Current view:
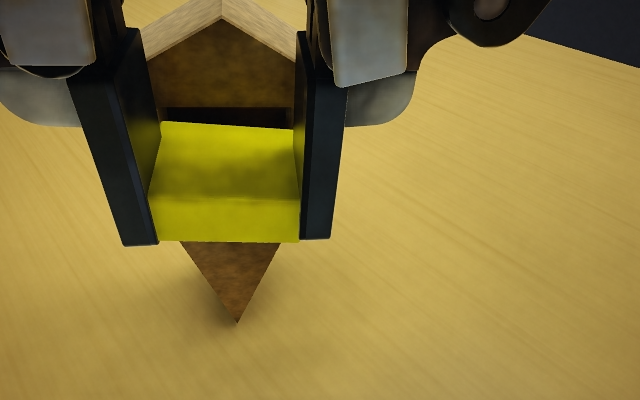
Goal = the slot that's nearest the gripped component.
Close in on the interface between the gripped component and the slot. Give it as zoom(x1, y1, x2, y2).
zoom(110, 50, 370, 310)
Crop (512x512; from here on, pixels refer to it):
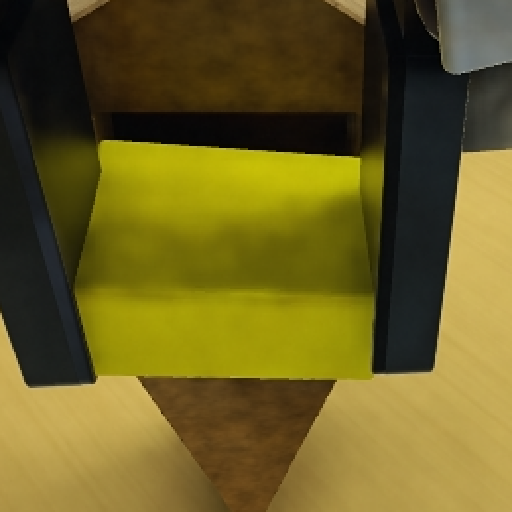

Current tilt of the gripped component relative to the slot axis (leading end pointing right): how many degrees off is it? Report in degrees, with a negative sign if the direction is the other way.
2

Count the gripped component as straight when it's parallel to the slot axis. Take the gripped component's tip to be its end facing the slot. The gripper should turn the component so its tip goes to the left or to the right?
So the tip goes to the left.

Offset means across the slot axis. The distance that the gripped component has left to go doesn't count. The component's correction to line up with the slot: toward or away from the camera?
Toward

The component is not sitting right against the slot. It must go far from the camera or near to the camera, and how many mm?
Near to the camera, by 0.8 mm.

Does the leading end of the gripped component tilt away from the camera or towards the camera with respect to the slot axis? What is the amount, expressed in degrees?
4 deg towards

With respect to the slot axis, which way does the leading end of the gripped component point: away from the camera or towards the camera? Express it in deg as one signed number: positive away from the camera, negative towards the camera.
-4

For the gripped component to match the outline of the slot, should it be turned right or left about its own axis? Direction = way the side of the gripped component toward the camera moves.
Left

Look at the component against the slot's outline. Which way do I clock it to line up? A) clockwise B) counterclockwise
B

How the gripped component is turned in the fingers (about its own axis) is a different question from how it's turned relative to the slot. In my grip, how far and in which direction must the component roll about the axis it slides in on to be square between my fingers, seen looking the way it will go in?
6° counterclockwise

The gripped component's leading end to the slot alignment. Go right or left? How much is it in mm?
0.6 mm left

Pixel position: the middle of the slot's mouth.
(231, 162)

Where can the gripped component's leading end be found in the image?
(236, 188)

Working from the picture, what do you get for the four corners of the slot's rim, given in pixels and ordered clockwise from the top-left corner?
(89, 112), (361, 112), (357, 205), (104, 210)

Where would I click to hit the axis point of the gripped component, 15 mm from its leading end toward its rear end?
(233, 264)

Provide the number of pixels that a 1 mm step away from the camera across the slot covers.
6.9

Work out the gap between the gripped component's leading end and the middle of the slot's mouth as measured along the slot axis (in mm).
5.4

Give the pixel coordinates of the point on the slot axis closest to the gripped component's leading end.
(231, 182)

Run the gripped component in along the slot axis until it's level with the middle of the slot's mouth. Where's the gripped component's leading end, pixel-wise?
(236, 168)
